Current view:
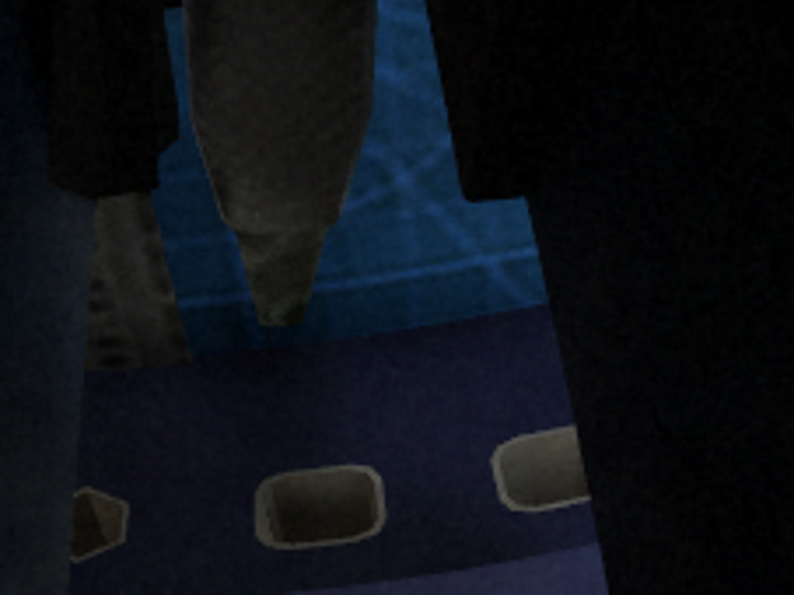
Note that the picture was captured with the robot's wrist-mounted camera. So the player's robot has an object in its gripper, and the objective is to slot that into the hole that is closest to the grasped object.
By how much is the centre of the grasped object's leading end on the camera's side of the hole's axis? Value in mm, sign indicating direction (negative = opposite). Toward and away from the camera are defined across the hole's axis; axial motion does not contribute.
1.9
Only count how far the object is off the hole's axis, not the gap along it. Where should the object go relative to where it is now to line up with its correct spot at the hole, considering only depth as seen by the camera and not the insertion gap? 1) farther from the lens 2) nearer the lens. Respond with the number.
1
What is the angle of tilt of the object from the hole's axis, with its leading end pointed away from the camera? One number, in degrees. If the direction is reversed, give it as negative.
9
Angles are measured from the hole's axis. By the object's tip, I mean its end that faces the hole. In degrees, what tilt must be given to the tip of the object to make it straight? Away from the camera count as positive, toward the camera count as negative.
-9°
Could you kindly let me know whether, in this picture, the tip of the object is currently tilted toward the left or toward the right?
The tip is tilted toward the left.
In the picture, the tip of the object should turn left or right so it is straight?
right
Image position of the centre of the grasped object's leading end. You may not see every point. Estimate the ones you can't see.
(281, 323)
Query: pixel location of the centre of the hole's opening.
(319, 506)
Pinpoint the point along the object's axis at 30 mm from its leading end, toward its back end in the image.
(279, 86)
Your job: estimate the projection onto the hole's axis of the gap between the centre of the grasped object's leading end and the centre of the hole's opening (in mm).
31.7 mm
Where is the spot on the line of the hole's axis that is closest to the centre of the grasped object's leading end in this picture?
(280, 310)
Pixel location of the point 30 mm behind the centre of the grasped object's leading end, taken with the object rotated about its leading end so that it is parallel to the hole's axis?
(230, 60)
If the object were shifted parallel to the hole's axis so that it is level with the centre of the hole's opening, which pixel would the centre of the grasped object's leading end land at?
(320, 519)
